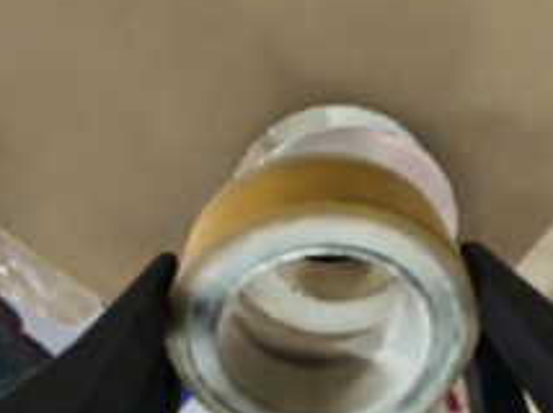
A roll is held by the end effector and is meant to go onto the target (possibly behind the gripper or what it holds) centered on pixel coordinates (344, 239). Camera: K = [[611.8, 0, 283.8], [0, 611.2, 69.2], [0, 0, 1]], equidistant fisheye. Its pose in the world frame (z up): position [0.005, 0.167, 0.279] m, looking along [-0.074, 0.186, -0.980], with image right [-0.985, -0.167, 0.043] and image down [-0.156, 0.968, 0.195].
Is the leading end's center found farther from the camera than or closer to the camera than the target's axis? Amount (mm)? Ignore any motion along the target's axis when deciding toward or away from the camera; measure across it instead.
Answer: closer, 5 mm

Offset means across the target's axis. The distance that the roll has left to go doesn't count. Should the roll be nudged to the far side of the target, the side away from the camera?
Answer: Yes

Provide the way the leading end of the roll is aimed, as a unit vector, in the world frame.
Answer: [-0.06, -0.01, -1.00]

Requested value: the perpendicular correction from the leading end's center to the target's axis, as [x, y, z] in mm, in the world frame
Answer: [-8.3, 1.6, 0.0]

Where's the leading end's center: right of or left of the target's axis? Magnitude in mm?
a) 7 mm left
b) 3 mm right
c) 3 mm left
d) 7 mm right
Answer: a

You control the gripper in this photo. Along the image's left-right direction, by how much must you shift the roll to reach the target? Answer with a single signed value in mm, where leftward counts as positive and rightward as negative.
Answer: -7 mm

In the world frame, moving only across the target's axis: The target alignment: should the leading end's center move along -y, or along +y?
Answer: +y

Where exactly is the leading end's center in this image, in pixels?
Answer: [319, 275]

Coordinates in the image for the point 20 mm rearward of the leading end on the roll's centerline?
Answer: [323, 336]

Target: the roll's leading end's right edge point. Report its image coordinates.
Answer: [449, 245]

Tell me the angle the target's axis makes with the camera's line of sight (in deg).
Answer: 28.3 degrees

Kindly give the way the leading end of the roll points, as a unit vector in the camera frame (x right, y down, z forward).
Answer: [0.02, -0.20, 0.98]

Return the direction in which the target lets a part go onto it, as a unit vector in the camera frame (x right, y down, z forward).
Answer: [-0.04, -0.20, 0.98]

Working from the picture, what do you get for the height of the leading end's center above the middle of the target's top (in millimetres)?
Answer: 21 mm

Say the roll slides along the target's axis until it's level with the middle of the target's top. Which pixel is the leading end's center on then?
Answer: [310, 228]
